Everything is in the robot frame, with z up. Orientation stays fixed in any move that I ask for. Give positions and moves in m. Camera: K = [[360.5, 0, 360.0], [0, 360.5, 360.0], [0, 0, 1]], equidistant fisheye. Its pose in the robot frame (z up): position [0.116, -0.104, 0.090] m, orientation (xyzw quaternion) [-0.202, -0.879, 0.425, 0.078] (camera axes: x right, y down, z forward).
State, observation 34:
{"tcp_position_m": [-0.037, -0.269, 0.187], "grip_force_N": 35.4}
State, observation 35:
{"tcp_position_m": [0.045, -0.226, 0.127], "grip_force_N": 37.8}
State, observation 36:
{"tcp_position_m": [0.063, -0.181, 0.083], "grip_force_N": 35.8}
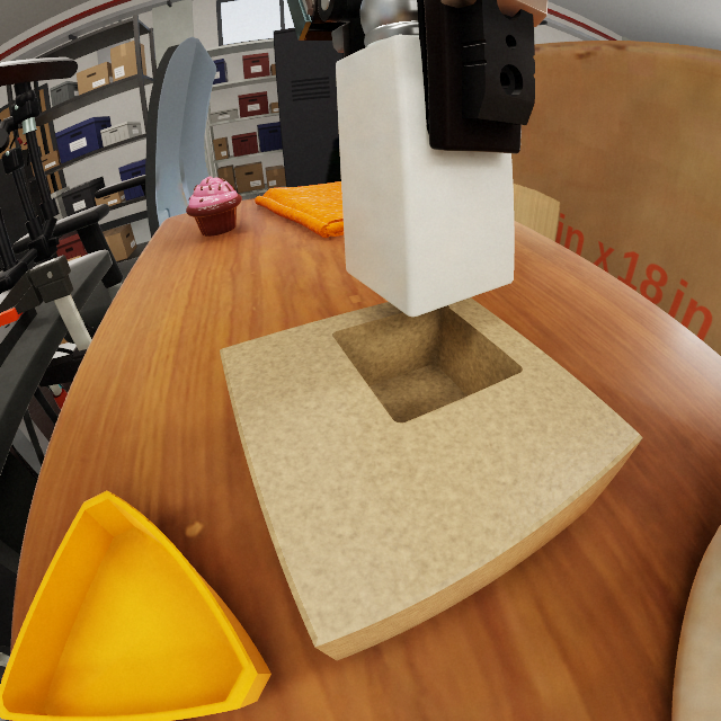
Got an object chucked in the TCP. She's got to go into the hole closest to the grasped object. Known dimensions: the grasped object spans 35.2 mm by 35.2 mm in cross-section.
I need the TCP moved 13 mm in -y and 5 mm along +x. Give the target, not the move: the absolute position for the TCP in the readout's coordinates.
[0.068, -0.194, 0.083]

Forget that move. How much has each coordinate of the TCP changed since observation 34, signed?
[0.100, 0.088, -0.104]

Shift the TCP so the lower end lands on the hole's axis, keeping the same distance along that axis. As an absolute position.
[0.073, -0.165, 0.083]
